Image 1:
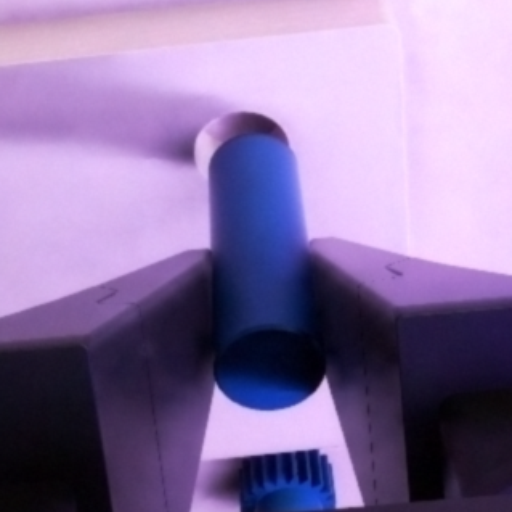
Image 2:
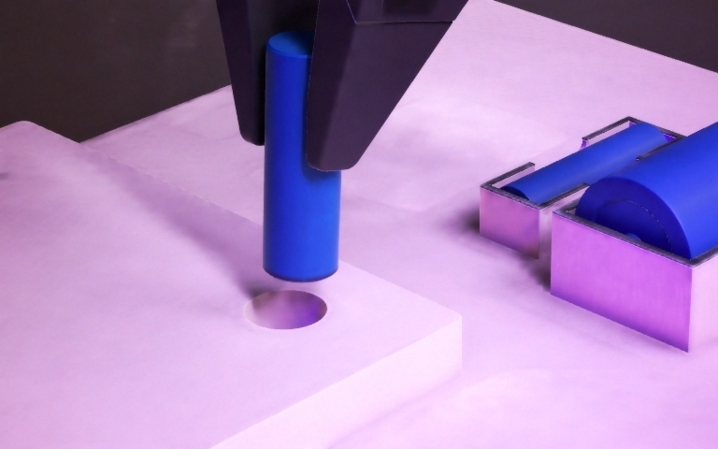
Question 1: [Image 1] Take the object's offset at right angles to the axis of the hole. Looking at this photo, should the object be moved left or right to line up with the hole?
It should be moved left.
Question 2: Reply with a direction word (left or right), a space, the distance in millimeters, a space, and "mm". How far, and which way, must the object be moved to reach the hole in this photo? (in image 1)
left 1.8 mm
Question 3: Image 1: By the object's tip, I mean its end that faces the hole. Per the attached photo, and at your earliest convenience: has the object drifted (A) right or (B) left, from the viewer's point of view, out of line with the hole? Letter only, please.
A
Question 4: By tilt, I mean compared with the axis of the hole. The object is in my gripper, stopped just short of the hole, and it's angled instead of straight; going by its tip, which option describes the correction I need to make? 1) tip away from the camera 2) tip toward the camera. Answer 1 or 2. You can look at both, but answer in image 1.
2
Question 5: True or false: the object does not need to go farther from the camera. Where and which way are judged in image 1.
False
